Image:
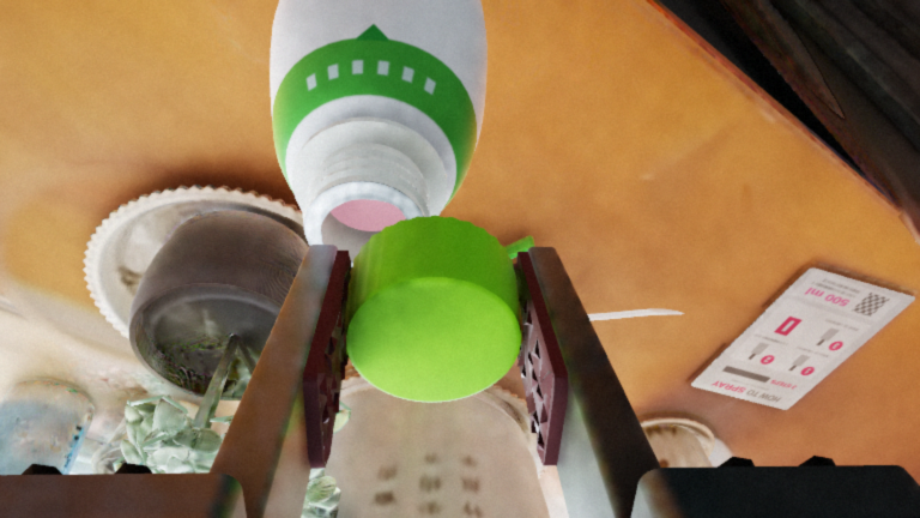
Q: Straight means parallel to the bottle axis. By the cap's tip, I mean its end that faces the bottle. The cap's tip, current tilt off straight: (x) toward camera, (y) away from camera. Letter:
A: y

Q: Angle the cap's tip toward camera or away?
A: toward

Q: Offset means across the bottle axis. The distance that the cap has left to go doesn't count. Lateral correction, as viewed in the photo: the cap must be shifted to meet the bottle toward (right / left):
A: Left
